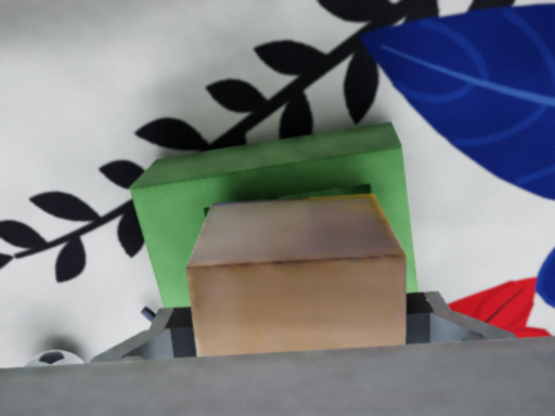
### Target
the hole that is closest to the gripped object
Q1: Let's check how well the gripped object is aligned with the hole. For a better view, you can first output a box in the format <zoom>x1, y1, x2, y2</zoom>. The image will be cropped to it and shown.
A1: <zoom>80, 96, 400, 416</zoom>
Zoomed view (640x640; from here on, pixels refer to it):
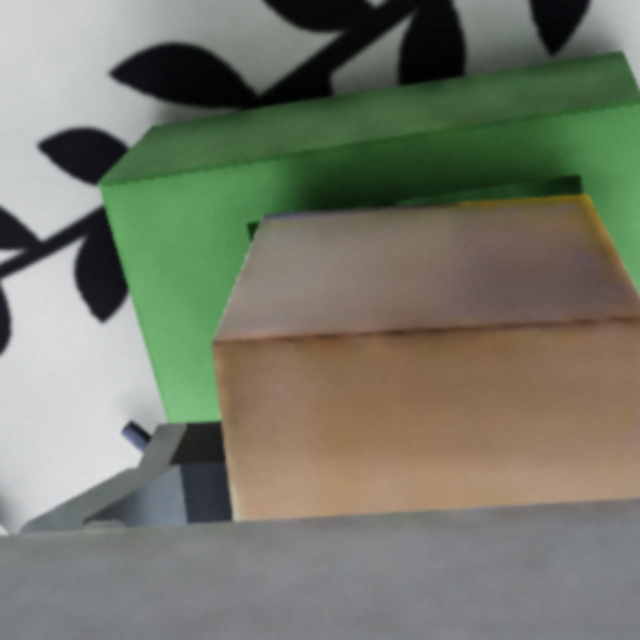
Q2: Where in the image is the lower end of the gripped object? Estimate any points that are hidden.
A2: (434, 353)
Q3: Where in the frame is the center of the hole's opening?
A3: (439, 350)
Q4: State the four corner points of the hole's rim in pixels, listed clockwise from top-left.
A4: (246, 223), (581, 174), (621, 469), (315, 503)
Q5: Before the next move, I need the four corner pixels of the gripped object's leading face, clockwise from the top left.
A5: (262, 213), (588, 193), (593, 483), (293, 498)
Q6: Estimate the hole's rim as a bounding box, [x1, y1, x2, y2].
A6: [246, 174, 621, 503]
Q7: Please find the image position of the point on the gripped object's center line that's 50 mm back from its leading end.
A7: (441, 494)
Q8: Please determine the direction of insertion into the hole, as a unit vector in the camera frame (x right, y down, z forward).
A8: [0.08, -0.37, 0.93]
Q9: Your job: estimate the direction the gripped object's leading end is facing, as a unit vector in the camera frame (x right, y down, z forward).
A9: [0.01, -0.31, 0.95]
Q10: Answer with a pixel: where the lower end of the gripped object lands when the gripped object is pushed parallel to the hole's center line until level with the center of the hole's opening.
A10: (435, 337)
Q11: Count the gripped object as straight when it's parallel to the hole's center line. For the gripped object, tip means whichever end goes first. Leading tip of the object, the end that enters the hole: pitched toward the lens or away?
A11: Away
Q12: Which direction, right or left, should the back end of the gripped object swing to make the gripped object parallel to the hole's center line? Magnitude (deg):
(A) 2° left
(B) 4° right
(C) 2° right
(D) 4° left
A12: D
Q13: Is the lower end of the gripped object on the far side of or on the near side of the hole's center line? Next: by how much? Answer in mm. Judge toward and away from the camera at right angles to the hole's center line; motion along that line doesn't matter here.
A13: Near side, 2.6 mm
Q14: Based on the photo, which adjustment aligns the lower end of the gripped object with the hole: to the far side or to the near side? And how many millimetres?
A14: Far side, 2.6 mm
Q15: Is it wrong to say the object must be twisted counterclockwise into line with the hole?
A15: No
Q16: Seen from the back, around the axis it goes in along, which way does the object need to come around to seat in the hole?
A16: Counterclockwise
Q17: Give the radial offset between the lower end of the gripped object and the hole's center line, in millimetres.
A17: 2.8 mm
